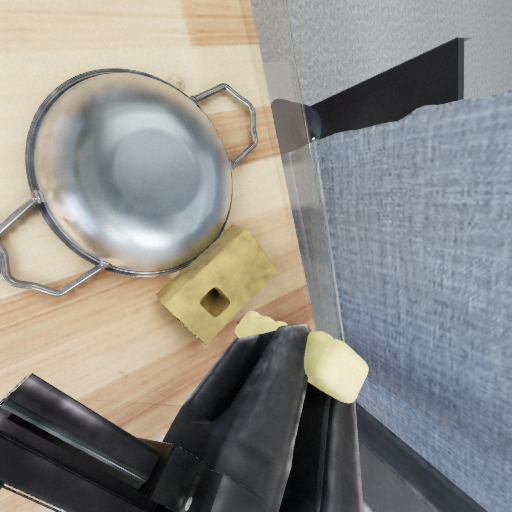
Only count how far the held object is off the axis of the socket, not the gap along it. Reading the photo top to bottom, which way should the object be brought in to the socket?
Toward the bottom

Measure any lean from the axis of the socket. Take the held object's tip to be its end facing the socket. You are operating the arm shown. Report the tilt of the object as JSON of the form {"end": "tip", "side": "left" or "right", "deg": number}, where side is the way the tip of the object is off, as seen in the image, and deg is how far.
{"end": "tip", "side": "right", "deg": 4}

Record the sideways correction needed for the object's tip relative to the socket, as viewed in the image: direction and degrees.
Left, 4°

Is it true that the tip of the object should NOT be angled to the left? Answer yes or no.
no

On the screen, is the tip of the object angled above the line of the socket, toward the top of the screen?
No

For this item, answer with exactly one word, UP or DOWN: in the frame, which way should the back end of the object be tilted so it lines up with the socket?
DOWN

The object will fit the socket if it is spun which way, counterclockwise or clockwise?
clockwise

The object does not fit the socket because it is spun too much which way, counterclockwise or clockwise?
counterclockwise

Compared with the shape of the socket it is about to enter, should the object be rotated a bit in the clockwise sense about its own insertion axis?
Yes
